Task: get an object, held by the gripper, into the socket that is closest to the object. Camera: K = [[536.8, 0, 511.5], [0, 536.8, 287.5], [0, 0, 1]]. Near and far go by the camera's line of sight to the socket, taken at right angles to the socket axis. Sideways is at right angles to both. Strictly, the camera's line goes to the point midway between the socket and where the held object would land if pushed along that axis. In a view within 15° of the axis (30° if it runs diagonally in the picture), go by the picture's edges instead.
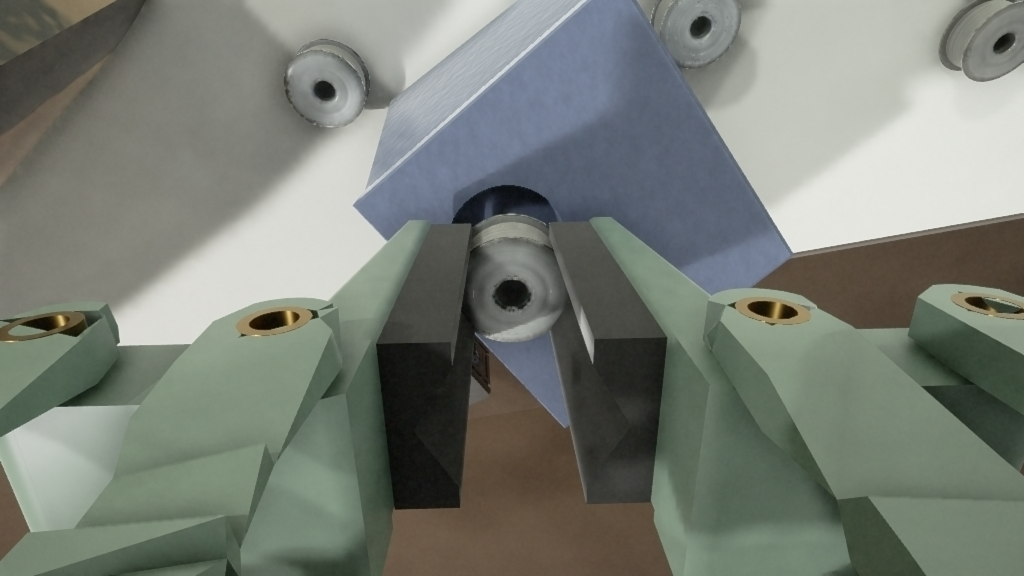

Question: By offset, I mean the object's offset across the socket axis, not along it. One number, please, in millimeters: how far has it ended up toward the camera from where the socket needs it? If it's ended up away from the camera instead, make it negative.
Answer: -1.7 mm

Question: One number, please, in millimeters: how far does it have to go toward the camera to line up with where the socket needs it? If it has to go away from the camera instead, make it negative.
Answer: +1.7 mm

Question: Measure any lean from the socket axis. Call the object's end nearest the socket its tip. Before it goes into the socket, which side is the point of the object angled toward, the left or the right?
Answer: It's angled toward the right.

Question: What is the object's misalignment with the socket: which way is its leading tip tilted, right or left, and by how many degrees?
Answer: Right, 9 degrees

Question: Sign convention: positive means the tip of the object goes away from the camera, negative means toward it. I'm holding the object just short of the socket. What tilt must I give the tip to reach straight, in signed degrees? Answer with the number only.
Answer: 8

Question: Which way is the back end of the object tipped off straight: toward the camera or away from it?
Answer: The back end is tipped away from the camera.

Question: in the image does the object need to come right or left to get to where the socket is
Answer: right

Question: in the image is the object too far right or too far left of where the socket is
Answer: too far left
